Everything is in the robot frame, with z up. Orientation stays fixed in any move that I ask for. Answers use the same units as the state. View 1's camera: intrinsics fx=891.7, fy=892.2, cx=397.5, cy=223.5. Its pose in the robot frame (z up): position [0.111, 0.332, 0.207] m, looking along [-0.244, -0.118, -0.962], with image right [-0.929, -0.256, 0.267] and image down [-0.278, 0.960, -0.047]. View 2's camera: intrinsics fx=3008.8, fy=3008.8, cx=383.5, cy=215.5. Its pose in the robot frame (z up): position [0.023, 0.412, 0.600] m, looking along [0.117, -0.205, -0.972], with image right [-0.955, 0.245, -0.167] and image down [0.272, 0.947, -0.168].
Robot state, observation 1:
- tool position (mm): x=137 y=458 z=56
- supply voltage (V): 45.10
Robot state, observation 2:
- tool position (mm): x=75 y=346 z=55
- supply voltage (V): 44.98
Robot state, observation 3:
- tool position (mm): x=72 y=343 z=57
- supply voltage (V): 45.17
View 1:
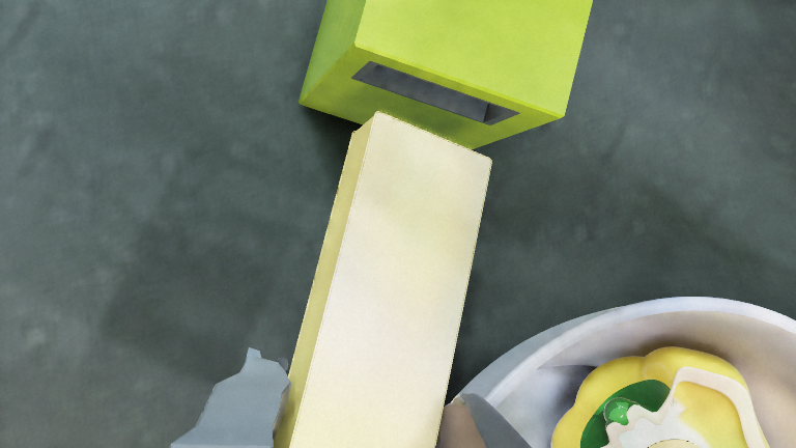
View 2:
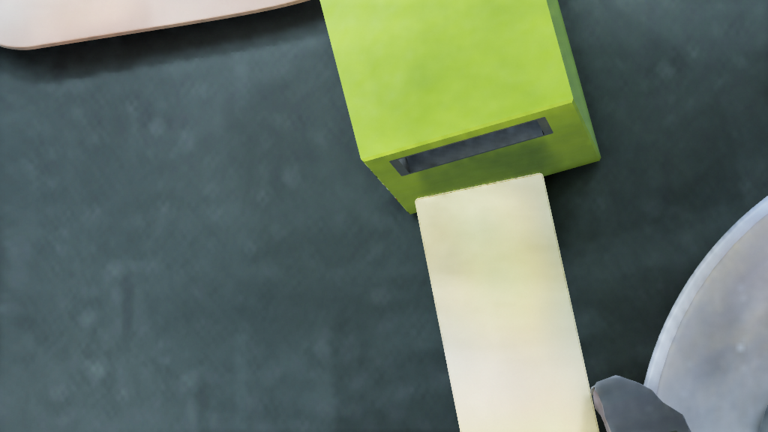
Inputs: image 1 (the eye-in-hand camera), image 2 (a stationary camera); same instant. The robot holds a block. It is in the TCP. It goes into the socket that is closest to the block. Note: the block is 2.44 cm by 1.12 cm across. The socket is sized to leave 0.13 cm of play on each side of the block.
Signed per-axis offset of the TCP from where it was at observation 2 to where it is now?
x=-3 y=-3 z=2

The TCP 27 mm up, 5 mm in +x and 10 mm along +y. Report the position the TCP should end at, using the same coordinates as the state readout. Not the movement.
x=77 y=353 z=84

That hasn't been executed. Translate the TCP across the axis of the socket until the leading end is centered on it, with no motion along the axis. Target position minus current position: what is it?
x=-1 y=0 z=-3

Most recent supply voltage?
45.17 V
